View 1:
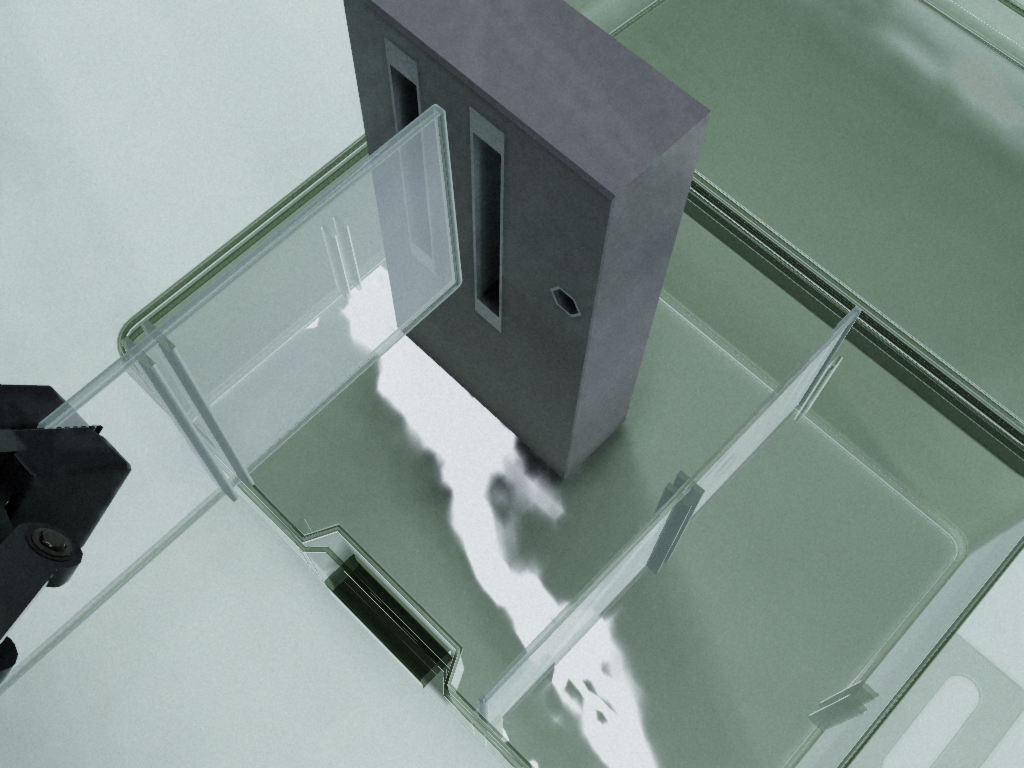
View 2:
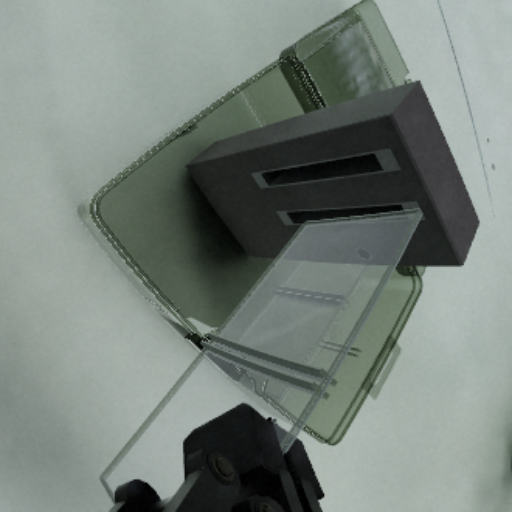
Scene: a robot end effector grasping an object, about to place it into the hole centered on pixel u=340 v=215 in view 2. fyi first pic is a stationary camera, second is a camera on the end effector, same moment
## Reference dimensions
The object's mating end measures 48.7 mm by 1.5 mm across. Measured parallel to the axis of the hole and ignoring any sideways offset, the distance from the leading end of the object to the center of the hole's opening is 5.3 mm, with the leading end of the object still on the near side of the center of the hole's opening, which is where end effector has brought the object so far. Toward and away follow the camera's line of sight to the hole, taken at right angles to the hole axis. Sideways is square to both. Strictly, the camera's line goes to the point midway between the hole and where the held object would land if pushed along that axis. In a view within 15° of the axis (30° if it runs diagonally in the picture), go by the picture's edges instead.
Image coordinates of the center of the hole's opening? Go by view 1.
(487, 235)
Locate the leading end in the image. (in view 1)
(451, 202)
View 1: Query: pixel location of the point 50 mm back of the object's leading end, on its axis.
(218, 402)
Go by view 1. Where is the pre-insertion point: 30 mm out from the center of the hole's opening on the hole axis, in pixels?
(361, 344)
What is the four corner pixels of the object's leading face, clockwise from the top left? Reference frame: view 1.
(437, 100), (444, 106), (462, 284), (456, 279)
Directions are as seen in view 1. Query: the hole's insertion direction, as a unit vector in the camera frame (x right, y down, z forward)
[0.70, -0.65, 0.31]
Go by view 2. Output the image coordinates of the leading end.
(357, 217)
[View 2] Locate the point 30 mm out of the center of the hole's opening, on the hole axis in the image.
(291, 279)
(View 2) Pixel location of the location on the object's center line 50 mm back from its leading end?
(266, 348)
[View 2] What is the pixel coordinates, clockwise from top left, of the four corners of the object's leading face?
(304, 221), (421, 207), (424, 211), (307, 224)
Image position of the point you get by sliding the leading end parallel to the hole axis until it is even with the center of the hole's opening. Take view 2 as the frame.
(364, 207)
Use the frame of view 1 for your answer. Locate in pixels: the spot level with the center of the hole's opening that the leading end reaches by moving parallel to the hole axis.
(474, 184)
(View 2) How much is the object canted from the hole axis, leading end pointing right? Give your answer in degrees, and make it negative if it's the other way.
-1.1
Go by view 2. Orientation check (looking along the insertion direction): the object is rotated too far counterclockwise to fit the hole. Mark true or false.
True
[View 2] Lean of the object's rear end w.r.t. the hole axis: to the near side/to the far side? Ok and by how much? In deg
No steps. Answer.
far side, 0.1°
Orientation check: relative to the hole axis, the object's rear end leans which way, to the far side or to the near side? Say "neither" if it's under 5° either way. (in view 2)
neither
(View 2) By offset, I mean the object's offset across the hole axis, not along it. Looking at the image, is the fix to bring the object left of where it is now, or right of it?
The fix is to bring it left.
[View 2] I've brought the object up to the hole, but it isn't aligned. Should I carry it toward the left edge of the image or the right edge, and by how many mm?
The left edge, 5 mm
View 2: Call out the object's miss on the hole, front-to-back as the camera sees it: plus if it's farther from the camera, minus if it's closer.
-12 mm
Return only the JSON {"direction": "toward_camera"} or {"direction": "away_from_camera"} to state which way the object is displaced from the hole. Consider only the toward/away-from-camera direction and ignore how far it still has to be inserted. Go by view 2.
{"direction": "toward_camera"}
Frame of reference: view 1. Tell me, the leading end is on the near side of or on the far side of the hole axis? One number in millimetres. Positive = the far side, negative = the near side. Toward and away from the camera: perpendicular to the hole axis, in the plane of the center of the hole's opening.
-10
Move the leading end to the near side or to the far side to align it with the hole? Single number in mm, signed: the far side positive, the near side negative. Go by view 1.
10
